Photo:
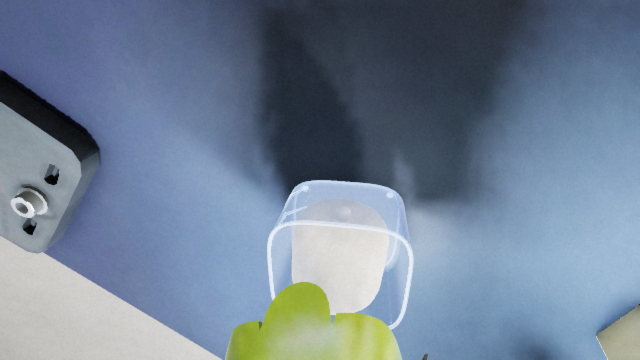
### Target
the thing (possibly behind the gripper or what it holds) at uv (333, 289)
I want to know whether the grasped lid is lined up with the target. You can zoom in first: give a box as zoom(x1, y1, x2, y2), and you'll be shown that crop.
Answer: zoom(260, 210, 410, 360)
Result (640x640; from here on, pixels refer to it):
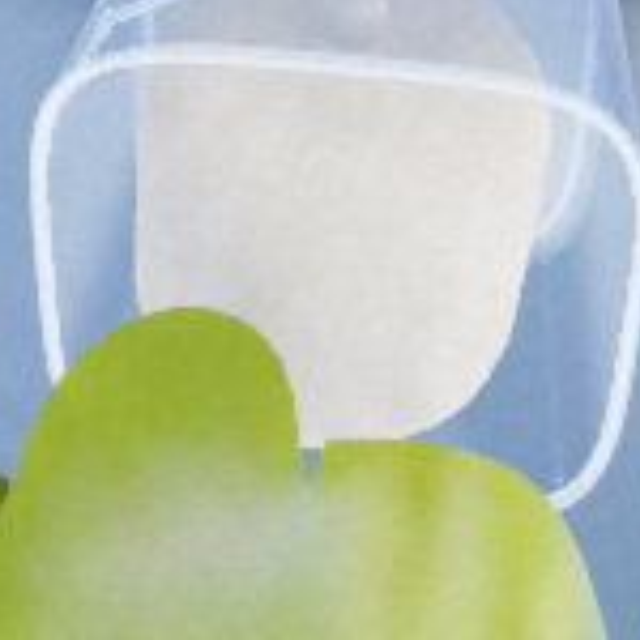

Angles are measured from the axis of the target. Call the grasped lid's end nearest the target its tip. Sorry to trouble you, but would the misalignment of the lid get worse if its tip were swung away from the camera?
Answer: No

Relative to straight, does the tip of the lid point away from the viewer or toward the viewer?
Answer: toward

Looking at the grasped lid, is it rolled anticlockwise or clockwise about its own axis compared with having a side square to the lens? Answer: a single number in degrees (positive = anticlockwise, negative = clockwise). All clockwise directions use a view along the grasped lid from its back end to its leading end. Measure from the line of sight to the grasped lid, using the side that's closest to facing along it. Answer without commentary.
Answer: 18

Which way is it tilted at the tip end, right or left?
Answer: left

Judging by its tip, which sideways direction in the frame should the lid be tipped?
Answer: Right

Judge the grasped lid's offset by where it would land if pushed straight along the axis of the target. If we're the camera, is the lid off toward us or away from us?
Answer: away from us

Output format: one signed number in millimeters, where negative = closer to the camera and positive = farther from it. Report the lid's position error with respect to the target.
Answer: 2
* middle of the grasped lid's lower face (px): (278, 512)
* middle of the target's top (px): (313, 338)
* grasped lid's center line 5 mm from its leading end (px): (273, 584)
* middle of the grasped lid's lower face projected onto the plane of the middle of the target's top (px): (302, 360)
